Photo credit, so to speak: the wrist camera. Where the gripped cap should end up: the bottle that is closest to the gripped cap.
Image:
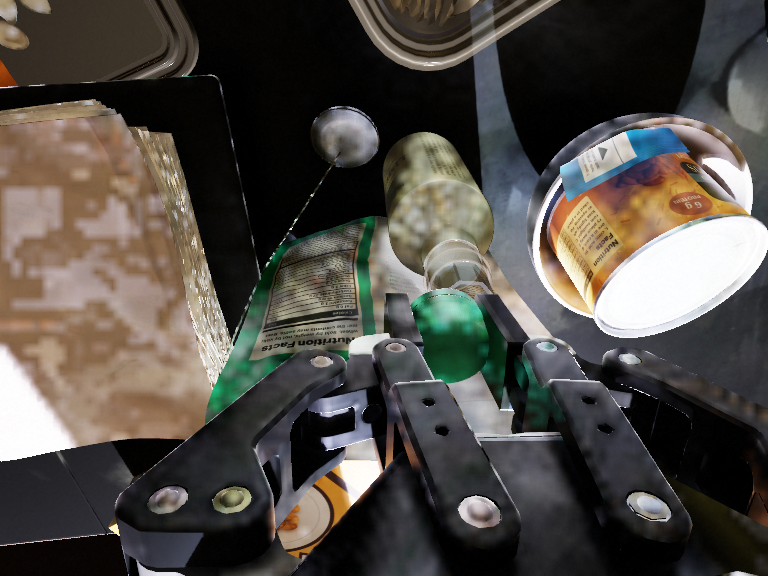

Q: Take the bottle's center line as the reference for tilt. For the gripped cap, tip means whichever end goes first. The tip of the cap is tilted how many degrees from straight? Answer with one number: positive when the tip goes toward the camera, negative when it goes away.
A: +5°
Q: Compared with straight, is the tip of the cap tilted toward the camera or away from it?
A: The tip is tilted 5° toward the camera.
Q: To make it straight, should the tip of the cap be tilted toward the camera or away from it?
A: The tip should be tilted 5° away from the camera.
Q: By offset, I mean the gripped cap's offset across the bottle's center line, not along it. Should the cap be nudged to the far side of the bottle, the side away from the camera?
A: Yes
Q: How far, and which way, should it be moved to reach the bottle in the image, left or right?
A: 9 mm right
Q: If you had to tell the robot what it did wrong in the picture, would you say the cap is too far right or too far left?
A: I'd say it's too far left.
